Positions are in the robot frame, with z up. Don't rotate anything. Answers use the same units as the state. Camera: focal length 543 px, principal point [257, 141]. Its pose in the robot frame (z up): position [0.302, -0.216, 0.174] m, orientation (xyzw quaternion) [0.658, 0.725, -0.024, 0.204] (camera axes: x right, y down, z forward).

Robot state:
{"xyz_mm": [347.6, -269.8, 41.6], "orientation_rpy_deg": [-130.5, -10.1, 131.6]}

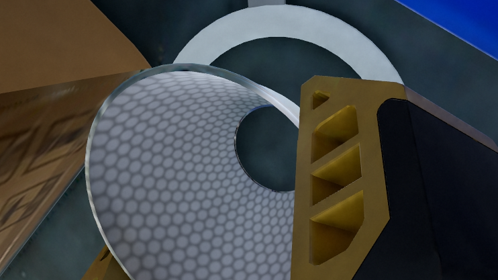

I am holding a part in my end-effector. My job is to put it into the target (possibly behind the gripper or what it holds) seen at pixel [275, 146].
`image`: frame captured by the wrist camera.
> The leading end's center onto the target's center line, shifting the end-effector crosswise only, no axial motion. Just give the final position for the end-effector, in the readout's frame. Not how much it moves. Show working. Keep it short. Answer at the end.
Now at [347.6, -269.8, 41.6]
Move by [-0.1, -1.2, 0.0]
x: 347.6 - 0.1 = 347.5
y: -269.8 - 1.2 = -271.0
z: 41.6 + 0.0 = 41.6
Final answer: [347.5, -271.0, 41.6]
